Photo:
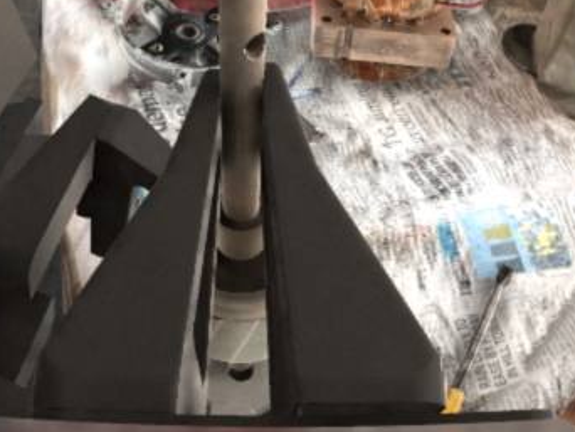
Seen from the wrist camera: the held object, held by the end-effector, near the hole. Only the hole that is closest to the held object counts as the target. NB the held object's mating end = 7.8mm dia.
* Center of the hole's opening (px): (240, 369)
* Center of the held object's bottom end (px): (240, 359)
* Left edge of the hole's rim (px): (228, 368)
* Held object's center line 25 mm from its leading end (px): (240, 321)
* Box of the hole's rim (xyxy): [228, 358, 253, 380]
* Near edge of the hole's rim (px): (240, 381)
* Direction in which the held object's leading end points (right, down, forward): [-0.01, 0.60, 0.80]
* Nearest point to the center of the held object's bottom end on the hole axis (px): (241, 365)
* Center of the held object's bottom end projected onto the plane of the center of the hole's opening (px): (239, 364)
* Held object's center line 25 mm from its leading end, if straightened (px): (242, 319)
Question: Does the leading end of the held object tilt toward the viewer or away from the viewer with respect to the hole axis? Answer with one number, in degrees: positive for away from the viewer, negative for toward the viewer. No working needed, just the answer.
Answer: 1
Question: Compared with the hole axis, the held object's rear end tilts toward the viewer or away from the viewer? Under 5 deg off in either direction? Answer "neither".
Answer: neither
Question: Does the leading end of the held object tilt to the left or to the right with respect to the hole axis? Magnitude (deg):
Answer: 2 deg right
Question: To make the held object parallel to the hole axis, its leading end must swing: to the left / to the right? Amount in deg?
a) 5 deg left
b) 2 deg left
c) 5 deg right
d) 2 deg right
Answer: b
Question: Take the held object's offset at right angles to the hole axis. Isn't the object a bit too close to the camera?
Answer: No
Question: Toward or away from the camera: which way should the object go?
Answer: Toward the camera
